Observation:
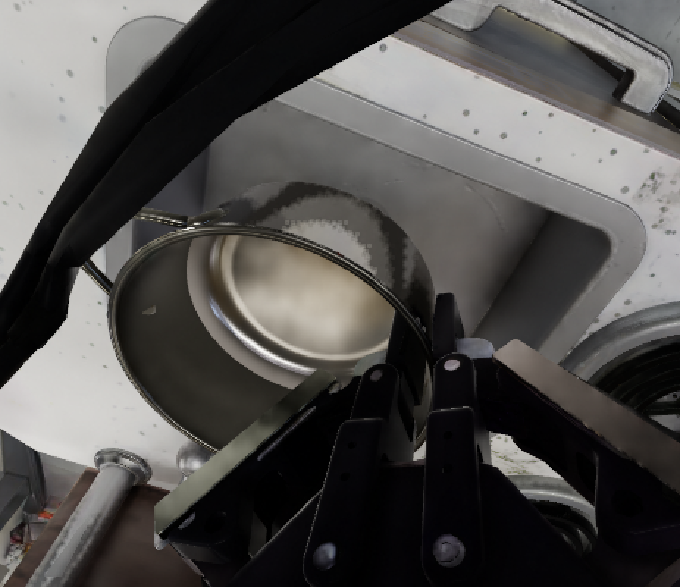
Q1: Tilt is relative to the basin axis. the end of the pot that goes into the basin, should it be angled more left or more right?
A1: left
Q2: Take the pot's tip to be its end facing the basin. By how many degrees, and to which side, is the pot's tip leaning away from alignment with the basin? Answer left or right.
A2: 4 degrees, right
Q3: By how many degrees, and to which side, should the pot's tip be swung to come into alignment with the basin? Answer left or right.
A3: 4 degrees, left
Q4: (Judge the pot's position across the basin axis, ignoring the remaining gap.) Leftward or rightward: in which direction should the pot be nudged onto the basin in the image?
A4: Rightward
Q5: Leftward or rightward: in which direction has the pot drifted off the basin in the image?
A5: Leftward
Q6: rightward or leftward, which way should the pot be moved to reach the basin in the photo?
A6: rightward
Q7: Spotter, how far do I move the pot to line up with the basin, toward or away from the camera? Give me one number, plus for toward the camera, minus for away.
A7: -7.8 mm
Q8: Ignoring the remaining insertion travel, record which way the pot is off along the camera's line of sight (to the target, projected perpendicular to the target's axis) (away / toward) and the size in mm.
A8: Toward, 7.8 mm
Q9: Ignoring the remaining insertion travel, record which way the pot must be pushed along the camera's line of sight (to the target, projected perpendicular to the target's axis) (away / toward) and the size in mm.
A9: Away, 7.8 mm
